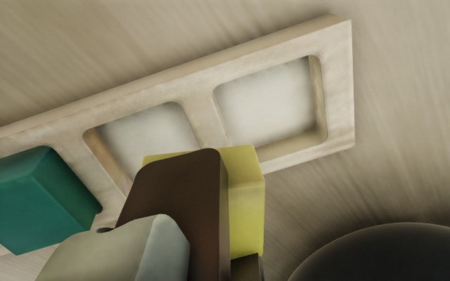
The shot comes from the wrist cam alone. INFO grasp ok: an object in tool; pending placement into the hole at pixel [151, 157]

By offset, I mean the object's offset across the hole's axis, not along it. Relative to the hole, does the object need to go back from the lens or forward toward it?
Back from the lens, 7 mm.

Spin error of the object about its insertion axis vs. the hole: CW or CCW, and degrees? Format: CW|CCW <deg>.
CW 13

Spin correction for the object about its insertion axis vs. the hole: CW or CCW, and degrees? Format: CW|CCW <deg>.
CCW 13

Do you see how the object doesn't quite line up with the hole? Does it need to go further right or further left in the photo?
It needs to go further left.

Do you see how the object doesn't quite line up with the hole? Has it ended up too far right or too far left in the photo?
It's ended up too far right.
